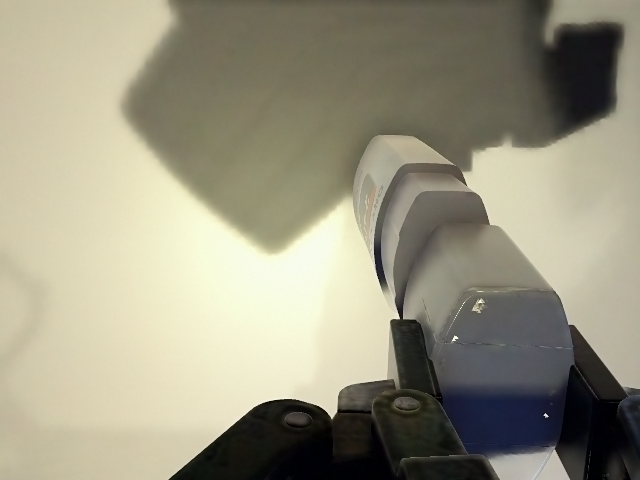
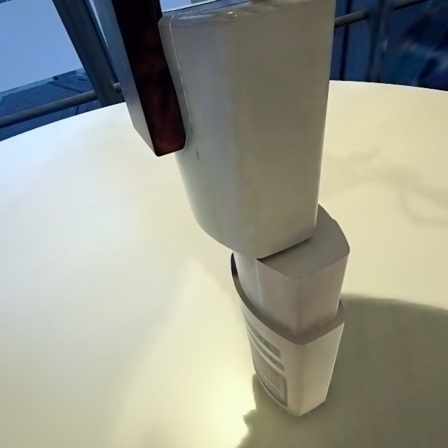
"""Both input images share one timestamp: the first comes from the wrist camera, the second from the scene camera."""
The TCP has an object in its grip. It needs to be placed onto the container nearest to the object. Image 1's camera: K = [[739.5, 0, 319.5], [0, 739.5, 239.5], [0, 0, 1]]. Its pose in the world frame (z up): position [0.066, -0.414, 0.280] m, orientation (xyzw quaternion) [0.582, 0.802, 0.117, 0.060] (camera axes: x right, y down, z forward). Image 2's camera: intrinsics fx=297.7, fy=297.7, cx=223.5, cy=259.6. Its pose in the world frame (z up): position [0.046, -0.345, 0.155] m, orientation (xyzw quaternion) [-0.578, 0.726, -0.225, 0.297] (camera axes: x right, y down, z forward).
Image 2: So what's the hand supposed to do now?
Swing the object's rear end 4.0° toward the viewer, pivoting on its leading end. Move the object 9.0 mm to the right and 6.7 mm toward the viewer. Then push it straight on.
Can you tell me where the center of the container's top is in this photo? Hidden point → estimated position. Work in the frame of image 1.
[442, 268]
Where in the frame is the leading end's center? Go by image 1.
[460, 308]
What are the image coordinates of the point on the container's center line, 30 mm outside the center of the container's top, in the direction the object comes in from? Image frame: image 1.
[470, 309]
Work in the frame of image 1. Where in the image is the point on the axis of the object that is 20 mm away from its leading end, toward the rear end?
[475, 342]
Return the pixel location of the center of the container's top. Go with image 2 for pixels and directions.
[278, 220]
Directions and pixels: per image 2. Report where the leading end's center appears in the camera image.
[244, 204]
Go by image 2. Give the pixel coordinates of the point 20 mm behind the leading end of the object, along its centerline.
[235, 134]
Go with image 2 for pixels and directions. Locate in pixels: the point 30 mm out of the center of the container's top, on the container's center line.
[272, 105]
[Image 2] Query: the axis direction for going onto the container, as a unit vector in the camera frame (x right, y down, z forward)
[0.17, 0.67, 0.72]
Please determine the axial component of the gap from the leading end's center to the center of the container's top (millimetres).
1.9 mm
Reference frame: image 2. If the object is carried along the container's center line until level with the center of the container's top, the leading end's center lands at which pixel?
[244, 209]
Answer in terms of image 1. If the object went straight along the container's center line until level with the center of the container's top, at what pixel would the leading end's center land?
[459, 305]
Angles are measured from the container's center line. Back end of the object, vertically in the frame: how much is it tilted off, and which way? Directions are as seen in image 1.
3.0°, down
